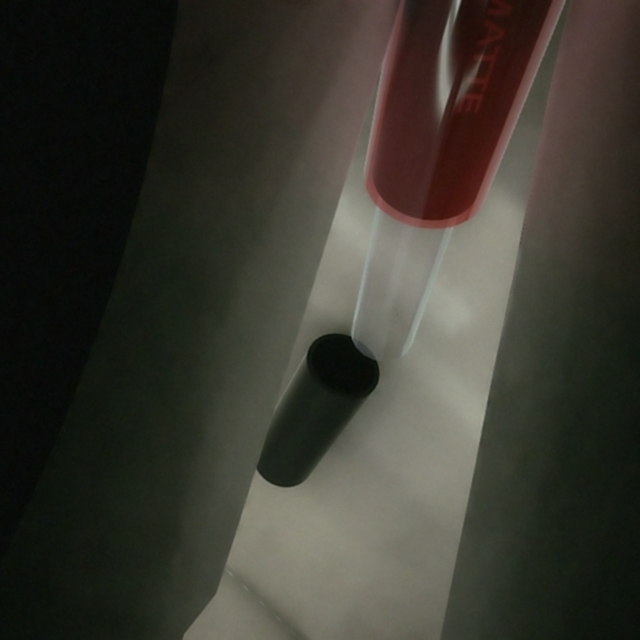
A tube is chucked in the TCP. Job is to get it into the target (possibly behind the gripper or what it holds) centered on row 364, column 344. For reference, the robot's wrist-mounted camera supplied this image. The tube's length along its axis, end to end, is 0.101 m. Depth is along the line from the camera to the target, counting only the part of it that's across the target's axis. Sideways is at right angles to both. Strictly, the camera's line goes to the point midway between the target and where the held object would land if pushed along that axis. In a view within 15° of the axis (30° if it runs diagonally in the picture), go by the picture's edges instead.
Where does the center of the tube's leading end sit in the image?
[382, 334]
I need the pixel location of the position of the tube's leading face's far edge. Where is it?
[395, 311]
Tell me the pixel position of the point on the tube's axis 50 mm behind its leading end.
[454, 81]
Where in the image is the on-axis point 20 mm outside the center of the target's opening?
[390, 293]
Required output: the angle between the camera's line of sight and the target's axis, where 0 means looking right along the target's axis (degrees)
39°
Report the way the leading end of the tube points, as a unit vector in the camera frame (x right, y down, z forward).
[-0.07, 0.53, 0.84]
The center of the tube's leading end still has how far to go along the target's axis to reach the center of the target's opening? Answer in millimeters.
8.9 mm
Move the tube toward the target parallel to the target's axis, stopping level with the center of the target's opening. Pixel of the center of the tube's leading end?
[362, 363]
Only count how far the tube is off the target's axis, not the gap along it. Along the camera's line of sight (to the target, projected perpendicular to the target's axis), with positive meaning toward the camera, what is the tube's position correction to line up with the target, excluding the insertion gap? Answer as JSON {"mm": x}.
{"mm": 2.5}
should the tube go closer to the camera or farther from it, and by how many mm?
closer to the camera, 2.5 mm
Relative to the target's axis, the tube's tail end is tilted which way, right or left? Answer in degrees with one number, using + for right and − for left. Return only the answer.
-10
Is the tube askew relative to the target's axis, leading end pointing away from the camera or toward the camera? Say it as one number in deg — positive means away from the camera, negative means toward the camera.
12
